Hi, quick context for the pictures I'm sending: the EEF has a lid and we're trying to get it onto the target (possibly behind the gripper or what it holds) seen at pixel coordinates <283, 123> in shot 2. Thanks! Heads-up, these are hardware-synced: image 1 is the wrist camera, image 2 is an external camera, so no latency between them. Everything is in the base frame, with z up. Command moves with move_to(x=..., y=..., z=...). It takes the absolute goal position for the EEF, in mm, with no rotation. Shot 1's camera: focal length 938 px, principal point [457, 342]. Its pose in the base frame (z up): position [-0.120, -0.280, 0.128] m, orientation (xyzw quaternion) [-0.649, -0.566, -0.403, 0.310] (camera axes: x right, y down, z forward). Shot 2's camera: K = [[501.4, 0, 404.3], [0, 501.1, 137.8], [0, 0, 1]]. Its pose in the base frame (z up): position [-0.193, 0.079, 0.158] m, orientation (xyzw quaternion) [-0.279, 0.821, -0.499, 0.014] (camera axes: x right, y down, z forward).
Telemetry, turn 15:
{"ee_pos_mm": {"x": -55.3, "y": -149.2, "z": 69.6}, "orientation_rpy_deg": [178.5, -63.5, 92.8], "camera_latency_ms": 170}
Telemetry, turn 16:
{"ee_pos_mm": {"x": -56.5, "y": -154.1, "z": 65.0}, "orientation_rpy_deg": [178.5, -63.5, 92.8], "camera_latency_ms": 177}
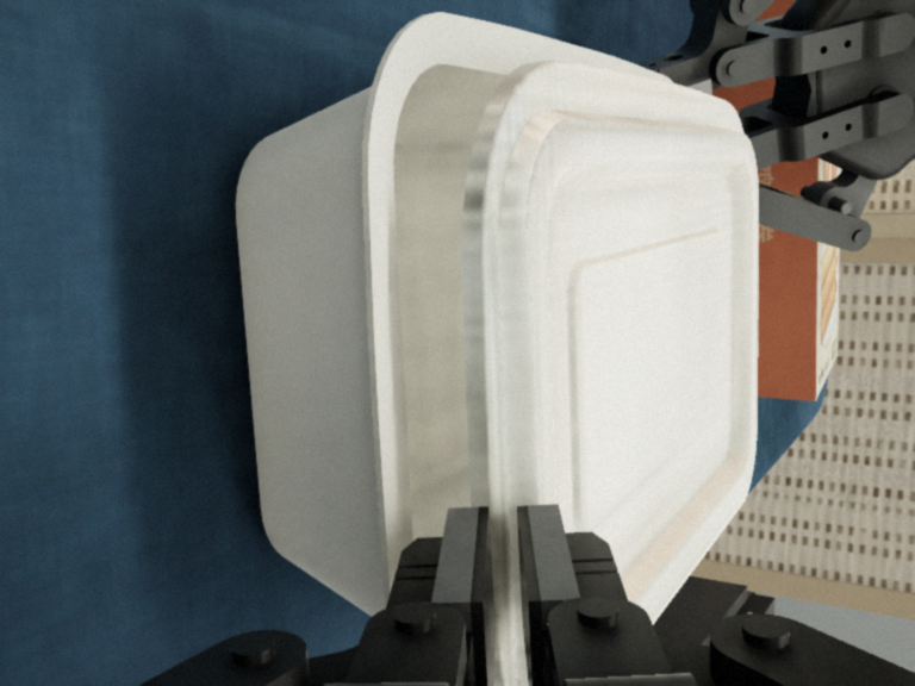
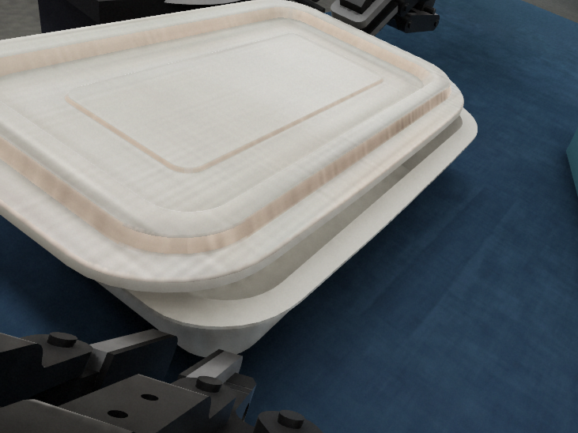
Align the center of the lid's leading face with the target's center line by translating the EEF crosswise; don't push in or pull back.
move_to(x=-65.8, y=-163.4, z=65.0)
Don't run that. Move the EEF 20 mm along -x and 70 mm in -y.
move_to(x=-76.5, y=-224.1, z=65.0)
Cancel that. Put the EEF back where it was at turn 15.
move_to(x=-55.3, y=-149.2, z=69.6)
